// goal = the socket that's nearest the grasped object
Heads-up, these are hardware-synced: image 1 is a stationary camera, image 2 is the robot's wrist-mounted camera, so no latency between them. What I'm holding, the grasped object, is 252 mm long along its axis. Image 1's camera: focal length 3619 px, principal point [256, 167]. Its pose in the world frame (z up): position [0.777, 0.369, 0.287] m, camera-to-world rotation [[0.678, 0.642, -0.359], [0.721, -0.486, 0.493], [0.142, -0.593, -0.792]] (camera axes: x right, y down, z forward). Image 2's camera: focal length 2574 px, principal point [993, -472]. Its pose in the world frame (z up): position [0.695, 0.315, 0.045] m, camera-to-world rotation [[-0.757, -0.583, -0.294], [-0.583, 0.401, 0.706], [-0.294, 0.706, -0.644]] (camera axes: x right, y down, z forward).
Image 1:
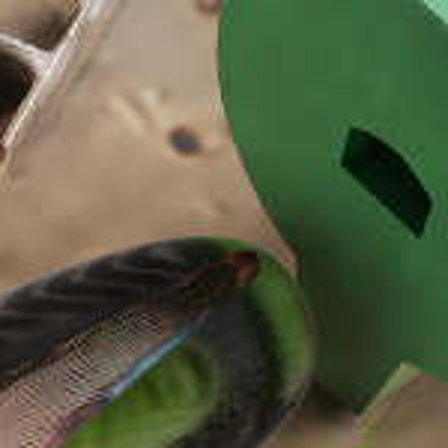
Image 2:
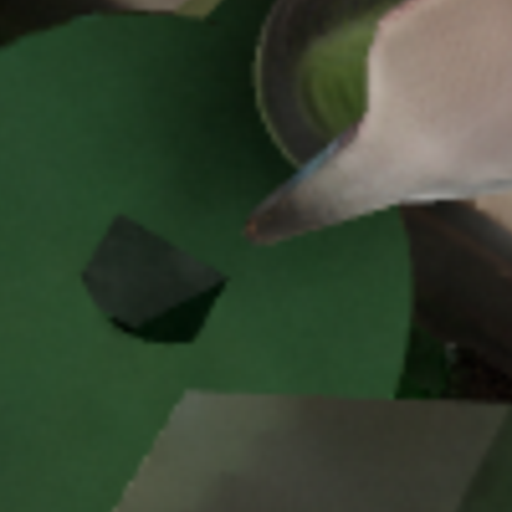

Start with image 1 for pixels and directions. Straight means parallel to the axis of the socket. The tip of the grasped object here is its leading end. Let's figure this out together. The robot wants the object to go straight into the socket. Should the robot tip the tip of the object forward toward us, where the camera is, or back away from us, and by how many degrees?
Back away from us, 2 degrees.
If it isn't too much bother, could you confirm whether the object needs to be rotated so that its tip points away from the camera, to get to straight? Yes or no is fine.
Yes
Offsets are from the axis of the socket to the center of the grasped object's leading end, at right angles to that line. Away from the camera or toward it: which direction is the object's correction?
Toward the camera.
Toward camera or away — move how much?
4.6 mm toward the camera.
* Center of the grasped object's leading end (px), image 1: [253, 258]
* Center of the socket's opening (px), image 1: [387, 176]
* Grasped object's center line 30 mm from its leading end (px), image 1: [55, 394]
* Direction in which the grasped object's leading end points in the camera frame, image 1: [0.74, -0.49, 0.46]
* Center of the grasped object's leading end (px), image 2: [256, 231]
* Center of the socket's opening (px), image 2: [149, 288]
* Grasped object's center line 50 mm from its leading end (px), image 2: [490, 103]
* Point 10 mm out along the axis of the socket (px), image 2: [184, 269]
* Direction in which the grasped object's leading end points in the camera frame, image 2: [-0.60, 0.41, 0.68]
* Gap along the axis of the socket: 18.3 mm
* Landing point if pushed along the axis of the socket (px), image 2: [189, 267]
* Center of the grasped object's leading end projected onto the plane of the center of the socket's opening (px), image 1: [366, 181]
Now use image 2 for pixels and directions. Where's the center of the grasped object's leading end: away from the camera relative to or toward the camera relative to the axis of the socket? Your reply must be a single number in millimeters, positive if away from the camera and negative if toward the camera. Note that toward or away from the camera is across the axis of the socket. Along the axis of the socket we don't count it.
4.7
